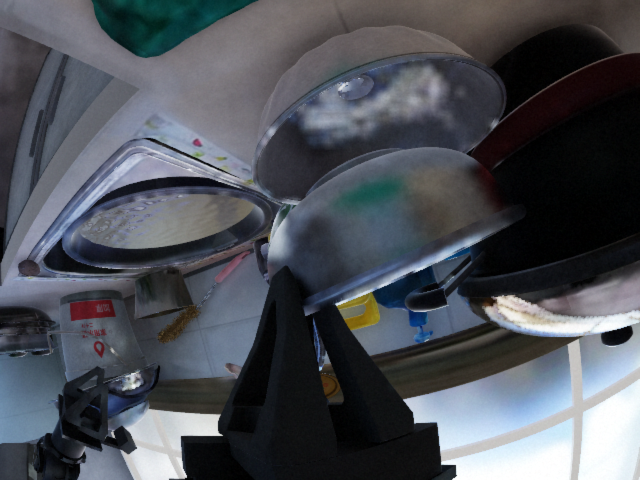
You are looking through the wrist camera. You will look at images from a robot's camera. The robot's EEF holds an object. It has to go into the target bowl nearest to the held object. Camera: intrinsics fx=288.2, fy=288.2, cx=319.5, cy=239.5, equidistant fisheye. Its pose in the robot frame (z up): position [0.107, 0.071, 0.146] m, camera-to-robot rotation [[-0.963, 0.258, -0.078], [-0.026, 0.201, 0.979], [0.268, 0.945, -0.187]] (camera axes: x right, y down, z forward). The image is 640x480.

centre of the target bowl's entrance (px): [386, 153]
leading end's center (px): [359, 183]
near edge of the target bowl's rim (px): [366, 72]
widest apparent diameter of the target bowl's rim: 259 px
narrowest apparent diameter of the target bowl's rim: 116 px
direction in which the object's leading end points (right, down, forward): [-0.36, -0.90, 0.24]
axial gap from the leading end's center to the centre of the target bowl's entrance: 1.80 cm
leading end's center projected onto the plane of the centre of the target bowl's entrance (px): [351, 159]
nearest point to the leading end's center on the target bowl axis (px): [396, 176]
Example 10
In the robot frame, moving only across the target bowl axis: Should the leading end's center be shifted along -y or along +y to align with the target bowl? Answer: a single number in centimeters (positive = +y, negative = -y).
0.12
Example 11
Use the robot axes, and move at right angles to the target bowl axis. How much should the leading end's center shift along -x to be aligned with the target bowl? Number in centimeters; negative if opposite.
2.62
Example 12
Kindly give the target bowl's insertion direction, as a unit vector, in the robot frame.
[0.00, 0.00, -1.00]
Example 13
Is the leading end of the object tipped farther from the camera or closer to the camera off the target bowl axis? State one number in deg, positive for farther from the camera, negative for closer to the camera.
1.4
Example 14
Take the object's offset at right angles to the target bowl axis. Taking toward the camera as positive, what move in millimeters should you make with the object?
-10.0 mm
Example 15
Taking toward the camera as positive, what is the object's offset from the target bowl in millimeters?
10.0 mm
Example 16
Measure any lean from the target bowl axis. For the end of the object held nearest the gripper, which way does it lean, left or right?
right
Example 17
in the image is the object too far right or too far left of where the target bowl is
too far left
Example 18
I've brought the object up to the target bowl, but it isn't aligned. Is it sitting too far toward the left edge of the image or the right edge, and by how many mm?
The left edge, 24.2 mm
